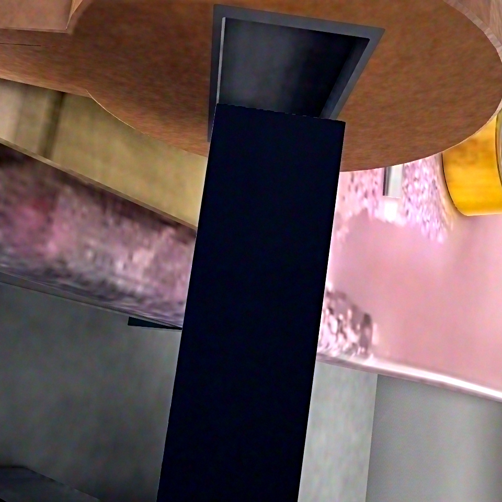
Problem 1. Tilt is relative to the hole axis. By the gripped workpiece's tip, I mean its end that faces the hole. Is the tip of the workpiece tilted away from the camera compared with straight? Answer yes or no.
no
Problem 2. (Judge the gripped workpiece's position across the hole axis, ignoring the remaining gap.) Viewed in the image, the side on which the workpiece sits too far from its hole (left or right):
Left
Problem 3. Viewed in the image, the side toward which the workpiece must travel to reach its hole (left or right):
Right
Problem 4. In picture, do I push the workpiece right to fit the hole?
Yes
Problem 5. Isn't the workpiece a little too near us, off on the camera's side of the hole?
No
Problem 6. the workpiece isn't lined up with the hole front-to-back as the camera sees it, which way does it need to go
forward, toward the camera
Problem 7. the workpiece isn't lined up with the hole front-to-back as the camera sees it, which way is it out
back, away from the camera
